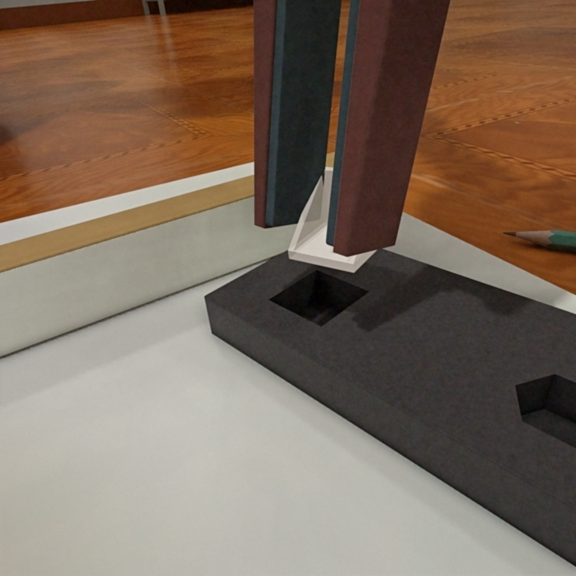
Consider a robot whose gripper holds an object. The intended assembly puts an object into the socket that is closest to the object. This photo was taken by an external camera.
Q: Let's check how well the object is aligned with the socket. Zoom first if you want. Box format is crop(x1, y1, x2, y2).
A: crop(200, 150, 430, 380)
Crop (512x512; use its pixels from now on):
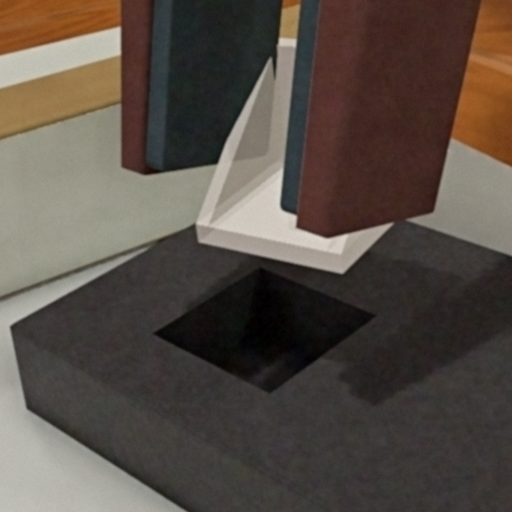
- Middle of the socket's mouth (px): [264, 324]
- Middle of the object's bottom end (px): [312, 217]
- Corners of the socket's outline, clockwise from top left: [152, 333], [260, 267], [377, 315], [269, 393]
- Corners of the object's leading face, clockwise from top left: [198, 242], [287, 171], [423, 193], [342, 273]
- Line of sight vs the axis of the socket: 56°
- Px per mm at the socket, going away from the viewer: 4.0
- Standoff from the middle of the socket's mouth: 16.6 mm
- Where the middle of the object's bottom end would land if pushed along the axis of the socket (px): [313, 323]
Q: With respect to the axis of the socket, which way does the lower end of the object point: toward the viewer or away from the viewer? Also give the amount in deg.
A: Toward, 1°
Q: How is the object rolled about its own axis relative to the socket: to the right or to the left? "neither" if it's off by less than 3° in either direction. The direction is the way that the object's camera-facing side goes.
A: Right
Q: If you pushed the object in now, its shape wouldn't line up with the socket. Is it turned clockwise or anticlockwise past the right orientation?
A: It's turned anticlockwise past it.
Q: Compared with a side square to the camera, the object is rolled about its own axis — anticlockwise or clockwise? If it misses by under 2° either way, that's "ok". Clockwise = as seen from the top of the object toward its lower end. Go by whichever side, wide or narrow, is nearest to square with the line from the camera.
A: Clockwise
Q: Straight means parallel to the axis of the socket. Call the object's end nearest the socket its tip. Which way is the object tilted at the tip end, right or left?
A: Right
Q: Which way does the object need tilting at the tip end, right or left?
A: Left
